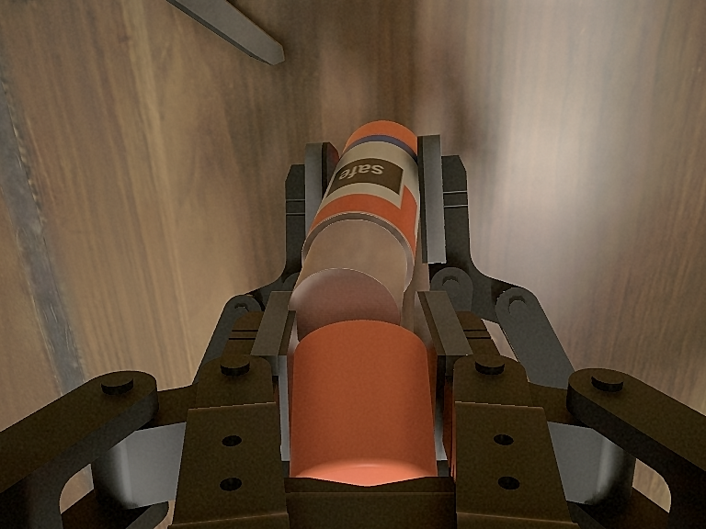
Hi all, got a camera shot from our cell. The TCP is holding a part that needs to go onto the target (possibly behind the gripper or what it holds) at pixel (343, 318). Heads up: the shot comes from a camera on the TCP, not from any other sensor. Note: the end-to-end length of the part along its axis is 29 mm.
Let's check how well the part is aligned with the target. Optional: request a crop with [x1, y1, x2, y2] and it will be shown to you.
[230, 209, 550, 529]
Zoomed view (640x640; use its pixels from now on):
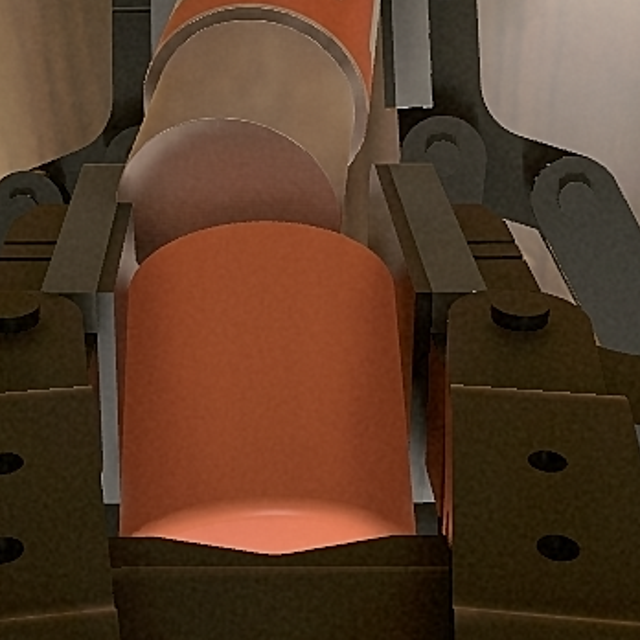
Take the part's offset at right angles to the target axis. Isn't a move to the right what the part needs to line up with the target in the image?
No
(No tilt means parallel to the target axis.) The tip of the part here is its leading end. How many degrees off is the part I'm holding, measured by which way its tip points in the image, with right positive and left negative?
-11°
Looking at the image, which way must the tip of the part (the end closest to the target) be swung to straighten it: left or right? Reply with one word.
right
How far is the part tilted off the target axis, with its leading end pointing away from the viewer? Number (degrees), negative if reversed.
-21
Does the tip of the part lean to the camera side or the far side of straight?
It leans to the camera side, by 21°.
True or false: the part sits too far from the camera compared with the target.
True
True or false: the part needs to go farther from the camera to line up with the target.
False
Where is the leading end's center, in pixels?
(261, 296)
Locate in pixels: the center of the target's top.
(227, 218)
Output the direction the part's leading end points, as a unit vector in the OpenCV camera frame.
[-0.01, -0.77, 0.63]
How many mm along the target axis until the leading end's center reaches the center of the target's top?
6 mm
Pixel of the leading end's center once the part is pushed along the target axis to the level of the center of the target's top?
(268, 260)
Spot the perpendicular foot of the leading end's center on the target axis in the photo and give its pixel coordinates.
(218, 253)
